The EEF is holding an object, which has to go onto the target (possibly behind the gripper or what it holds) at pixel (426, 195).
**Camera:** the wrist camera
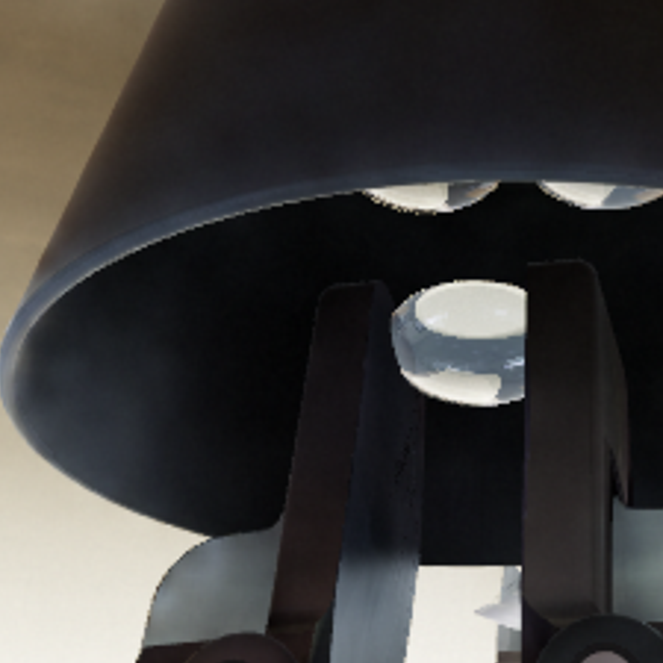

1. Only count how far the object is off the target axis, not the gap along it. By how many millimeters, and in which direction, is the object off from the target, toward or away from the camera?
2 mm away from the camera
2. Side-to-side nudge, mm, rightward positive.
-5 mm
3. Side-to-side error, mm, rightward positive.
5 mm
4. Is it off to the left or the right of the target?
right
